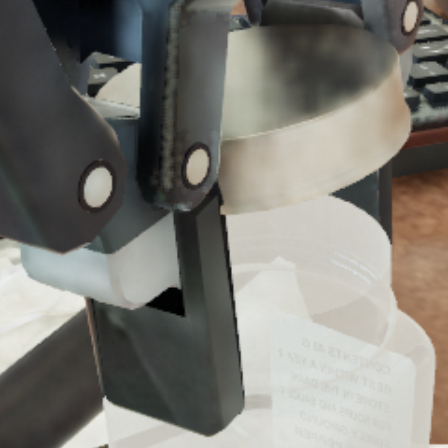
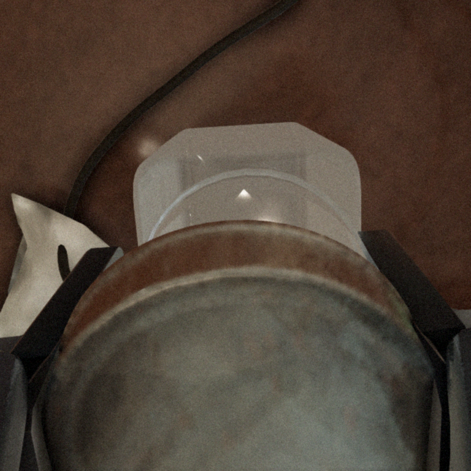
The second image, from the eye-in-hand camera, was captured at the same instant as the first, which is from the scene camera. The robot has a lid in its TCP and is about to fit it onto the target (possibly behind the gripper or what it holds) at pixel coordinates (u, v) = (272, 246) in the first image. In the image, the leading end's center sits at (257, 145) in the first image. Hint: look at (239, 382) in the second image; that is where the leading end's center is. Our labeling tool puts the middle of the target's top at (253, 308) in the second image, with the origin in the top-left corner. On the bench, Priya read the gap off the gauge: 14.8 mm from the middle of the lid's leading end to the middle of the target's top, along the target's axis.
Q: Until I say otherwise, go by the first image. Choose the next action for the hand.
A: Swing the lid's tail end 10° right and 5° towards the camera, pivoting on its leading end. Move the lid 2.1 mm right and 3.9 mm towards the camera. Then slide it straight on.
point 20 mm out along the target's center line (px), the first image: (271, 125)
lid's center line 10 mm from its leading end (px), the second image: (241, 443)
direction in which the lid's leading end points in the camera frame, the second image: [-0.01, -0.43, 0.90]
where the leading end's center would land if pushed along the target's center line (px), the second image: (241, 332)
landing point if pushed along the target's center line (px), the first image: (257, 233)
